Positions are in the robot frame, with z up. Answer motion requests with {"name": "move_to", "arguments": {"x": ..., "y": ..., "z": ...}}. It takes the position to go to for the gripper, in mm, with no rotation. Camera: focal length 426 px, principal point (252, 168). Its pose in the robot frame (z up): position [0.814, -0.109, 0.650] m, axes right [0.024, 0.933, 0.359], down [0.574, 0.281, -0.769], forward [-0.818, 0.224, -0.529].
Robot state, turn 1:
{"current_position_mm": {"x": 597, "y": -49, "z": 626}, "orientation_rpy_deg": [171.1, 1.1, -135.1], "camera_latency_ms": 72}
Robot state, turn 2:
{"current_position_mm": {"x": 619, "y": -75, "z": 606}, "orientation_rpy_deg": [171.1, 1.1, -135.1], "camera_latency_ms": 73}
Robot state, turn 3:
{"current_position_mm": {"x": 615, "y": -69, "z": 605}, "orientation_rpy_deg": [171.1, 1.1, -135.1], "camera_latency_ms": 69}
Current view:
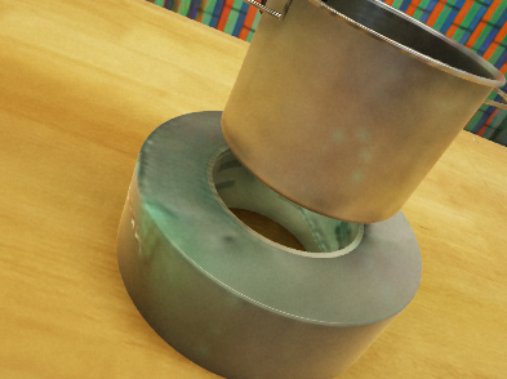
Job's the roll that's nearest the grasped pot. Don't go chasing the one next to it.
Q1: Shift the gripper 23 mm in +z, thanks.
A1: {"name": "move_to", "arguments": {"x": 615, "y": -69, "z": 628}}

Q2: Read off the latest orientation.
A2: [171.1, 1.1, -135.1]
